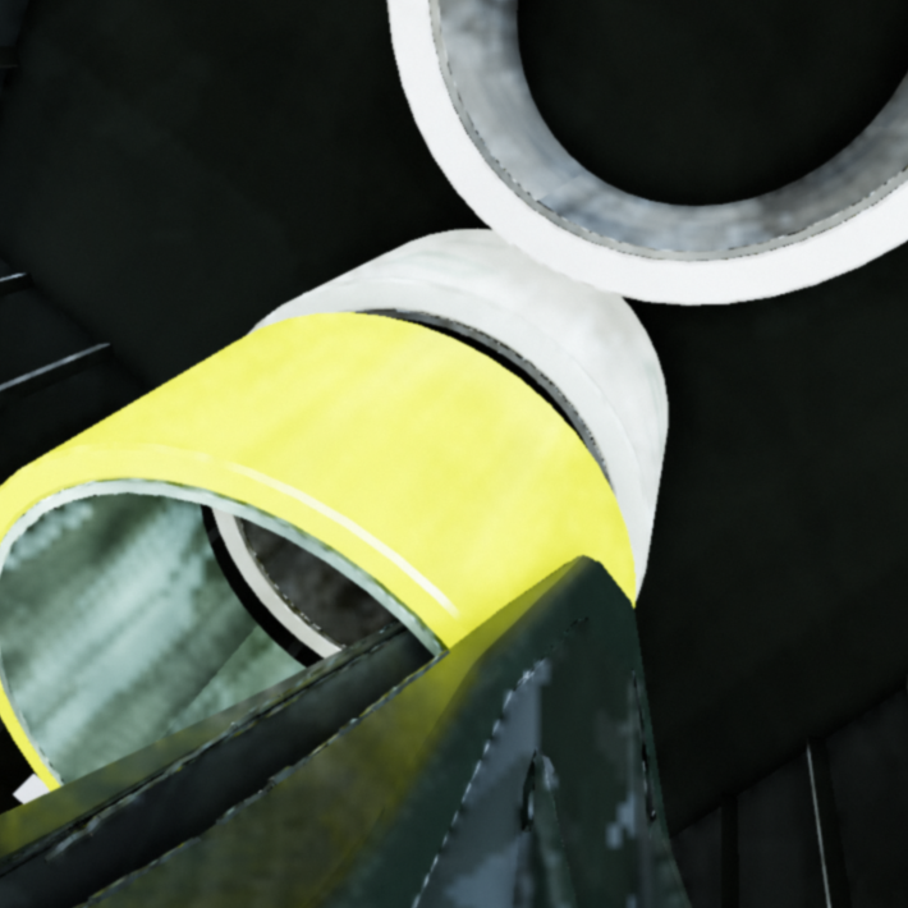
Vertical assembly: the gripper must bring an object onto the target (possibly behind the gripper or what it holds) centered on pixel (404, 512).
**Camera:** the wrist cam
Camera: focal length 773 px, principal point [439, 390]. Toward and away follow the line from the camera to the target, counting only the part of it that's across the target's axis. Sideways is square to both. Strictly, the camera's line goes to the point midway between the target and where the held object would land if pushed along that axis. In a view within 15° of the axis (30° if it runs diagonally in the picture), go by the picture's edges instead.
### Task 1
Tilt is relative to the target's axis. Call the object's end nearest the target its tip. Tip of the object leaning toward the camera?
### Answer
Yes
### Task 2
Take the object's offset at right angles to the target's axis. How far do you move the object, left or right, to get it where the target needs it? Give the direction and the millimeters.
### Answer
0.7 mm left
